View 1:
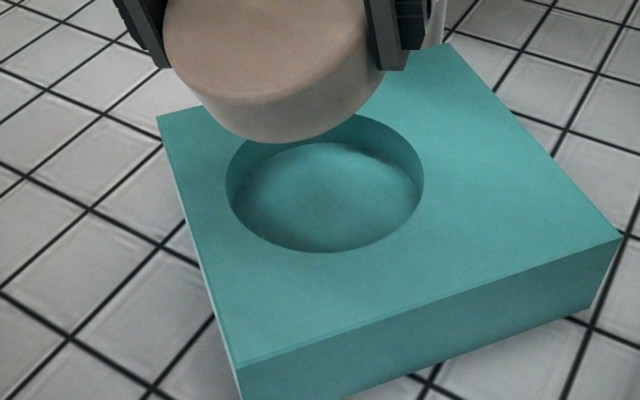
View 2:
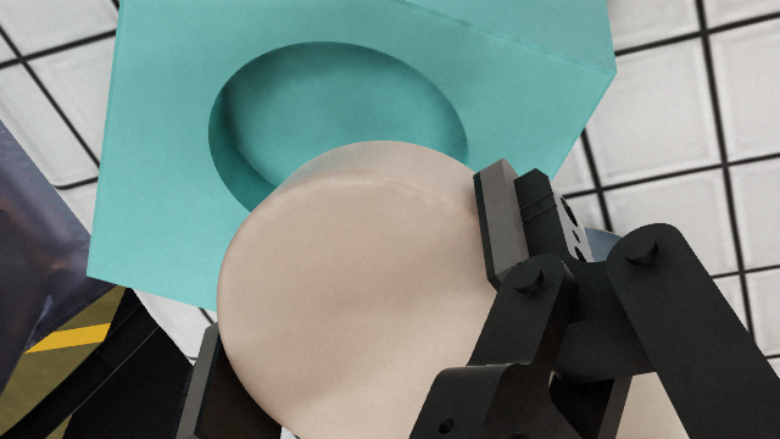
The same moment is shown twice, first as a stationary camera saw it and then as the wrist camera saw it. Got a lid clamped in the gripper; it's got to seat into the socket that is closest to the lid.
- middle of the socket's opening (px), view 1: [324, 175]
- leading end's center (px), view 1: [292, 52]
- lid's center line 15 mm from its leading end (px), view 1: [276, 23]
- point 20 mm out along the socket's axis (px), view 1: [322, 130]
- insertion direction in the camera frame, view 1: [0.03, 0.68, 0.73]
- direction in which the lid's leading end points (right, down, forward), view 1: [0.28, 0.37, 0.88]
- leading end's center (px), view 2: [389, 277]
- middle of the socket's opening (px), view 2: [337, 155]
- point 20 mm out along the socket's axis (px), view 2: [326, 207]
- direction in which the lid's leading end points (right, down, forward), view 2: [0.19, -0.32, 0.93]
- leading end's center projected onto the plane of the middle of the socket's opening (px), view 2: [404, 167]
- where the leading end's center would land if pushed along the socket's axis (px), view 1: [299, 145]
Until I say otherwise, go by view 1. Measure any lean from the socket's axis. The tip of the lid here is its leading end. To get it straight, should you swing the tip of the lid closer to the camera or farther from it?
closer
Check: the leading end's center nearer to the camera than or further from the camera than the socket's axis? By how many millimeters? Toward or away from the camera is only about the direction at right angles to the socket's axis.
further, 15.5 mm
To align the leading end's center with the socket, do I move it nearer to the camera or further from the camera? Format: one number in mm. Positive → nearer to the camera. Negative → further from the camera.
15.5
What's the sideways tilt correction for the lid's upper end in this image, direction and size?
Right, 15°
